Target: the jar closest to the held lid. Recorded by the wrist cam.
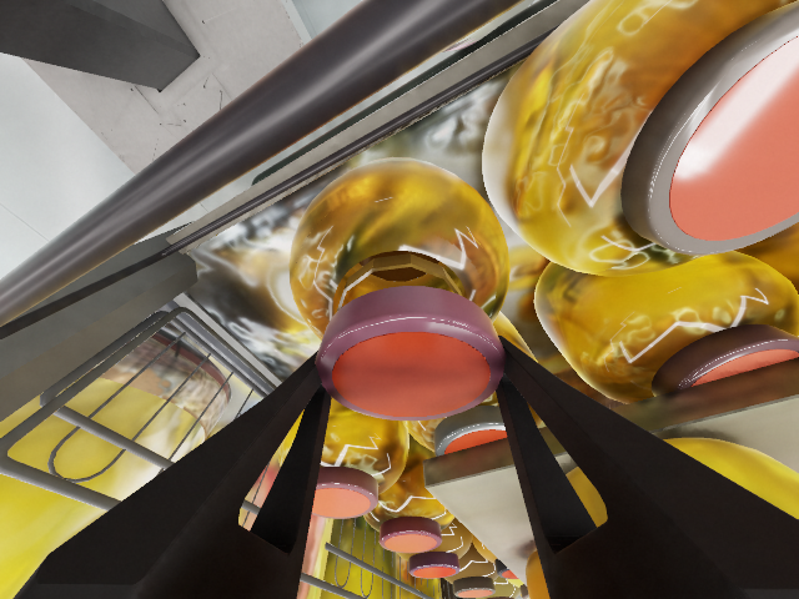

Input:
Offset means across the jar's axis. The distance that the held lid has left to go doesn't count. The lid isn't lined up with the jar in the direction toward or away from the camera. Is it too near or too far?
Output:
Too far
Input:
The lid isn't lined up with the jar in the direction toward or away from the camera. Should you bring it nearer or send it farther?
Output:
Nearer
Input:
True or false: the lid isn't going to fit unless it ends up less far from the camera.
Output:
True
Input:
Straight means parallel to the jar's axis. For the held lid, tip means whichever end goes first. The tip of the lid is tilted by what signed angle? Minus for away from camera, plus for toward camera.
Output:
+9.5°
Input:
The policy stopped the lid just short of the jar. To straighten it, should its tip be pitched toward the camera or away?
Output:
Its tip should be pitched away from the camera.
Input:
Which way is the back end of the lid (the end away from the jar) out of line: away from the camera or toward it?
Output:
Away from the camera
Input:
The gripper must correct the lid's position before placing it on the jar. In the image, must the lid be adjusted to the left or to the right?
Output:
To the left
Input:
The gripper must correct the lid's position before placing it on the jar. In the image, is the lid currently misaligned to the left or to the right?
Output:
To the right
